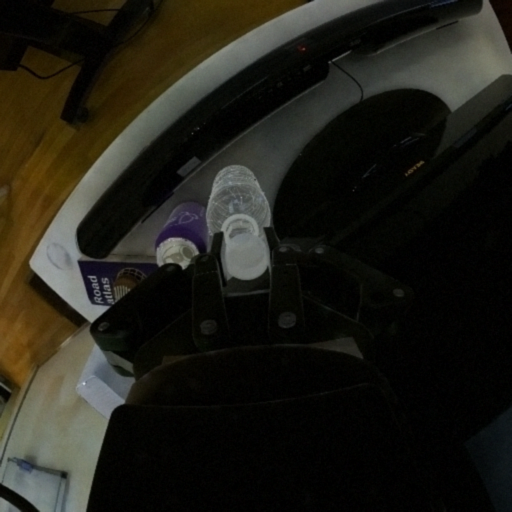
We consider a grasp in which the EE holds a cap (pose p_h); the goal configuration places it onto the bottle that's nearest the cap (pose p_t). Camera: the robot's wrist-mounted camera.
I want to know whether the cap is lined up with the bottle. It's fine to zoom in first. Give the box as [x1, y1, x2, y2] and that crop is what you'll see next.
[180, 200, 280, 300]
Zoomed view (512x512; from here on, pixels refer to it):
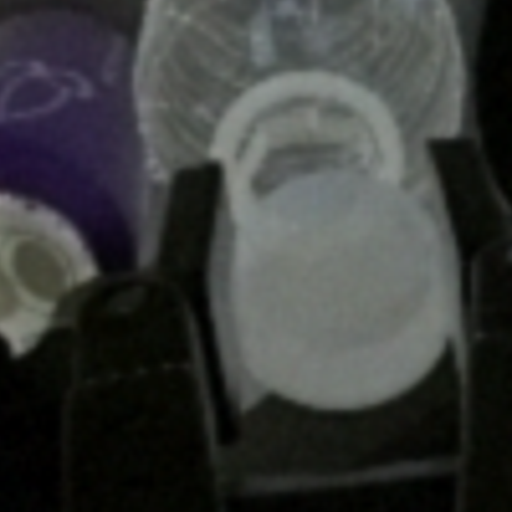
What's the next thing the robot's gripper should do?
Swing the cap's back end 2 degrees to the far side, pivoting on its leading end. Shift the cap 2.5 mm left and 3.4 mm to the far side. Then slide it straight on.
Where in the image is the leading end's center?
(338, 269)
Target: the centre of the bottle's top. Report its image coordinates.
(312, 196)
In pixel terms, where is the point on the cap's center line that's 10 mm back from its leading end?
(340, 304)
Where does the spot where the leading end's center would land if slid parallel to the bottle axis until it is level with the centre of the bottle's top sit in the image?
(325, 175)
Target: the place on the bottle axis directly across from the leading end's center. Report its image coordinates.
(322, 293)
